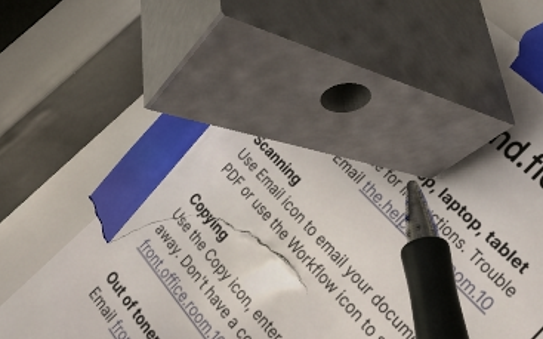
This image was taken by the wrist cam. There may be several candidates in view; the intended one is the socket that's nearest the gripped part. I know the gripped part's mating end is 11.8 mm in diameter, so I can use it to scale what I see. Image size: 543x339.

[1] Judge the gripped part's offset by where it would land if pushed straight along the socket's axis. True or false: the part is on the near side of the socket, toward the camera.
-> True

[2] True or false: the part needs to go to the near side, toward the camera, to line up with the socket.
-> False

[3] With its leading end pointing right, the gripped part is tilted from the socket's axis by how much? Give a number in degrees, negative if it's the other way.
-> 1

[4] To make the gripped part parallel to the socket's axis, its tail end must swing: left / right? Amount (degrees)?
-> 1 degree right

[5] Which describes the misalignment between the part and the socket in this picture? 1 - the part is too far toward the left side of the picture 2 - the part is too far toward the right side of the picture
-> 2

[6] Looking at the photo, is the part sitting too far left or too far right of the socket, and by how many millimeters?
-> Too far right, 12.9 mm

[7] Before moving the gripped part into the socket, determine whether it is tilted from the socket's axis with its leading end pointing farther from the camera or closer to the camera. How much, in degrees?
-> 6 degrees farther

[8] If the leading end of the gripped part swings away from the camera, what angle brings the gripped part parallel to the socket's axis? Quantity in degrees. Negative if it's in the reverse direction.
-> -6

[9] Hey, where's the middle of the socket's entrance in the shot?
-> x=345, y=98

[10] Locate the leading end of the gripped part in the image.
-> x=412, y=182

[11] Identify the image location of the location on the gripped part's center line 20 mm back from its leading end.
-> x=425, y=254

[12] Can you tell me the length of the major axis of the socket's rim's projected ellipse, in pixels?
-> 51

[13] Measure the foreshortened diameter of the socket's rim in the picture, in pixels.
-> 29

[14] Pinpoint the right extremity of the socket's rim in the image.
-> x=371, y=93

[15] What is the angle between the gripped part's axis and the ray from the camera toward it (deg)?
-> 58

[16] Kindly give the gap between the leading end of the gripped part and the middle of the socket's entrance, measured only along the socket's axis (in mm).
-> 33.7

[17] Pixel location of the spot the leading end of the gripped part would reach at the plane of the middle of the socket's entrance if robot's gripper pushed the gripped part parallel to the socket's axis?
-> x=388, y=71

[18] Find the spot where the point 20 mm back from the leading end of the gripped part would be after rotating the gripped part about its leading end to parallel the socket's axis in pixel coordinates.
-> x=427, y=257

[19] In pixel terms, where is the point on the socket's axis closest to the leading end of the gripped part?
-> x=364, y=206
